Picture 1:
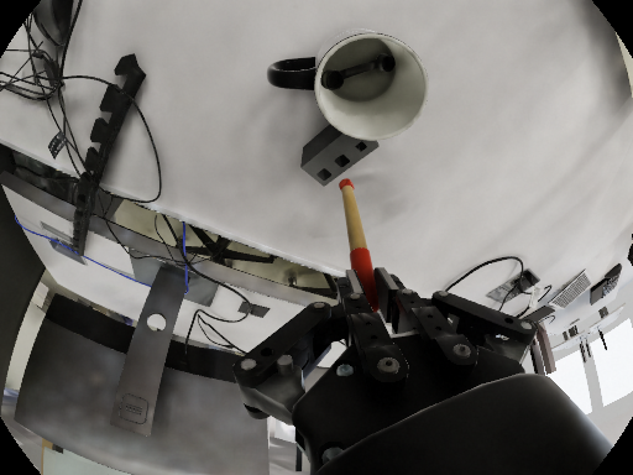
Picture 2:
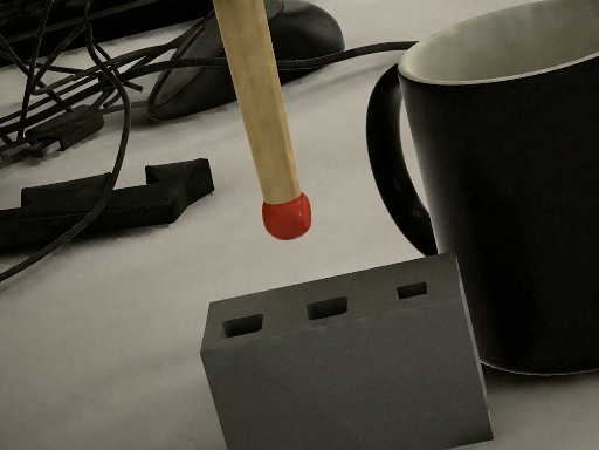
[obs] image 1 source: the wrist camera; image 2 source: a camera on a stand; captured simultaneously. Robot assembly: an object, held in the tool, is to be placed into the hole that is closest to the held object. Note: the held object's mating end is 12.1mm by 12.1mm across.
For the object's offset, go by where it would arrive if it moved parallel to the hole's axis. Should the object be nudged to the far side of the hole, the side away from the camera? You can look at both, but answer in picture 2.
Yes
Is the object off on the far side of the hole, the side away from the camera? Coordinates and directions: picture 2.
No
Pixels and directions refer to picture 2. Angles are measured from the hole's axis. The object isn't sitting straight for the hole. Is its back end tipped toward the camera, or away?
Toward
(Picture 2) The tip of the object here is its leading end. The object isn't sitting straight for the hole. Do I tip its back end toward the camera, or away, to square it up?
Away
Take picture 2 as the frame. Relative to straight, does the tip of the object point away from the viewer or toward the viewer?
away
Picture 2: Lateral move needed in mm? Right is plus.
4.4 mm
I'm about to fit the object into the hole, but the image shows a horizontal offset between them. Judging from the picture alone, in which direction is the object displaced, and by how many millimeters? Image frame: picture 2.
Left, 4.4 mm.
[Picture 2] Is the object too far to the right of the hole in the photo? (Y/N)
N
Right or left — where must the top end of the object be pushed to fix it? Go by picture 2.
It must be pushed to the left.
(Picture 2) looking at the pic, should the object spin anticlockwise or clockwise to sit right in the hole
anticlockwise
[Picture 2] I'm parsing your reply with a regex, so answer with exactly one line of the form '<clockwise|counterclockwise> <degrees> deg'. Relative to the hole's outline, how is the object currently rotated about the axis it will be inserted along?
clockwise 11 deg
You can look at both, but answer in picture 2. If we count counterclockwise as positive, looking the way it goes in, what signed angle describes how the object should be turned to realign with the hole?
11°
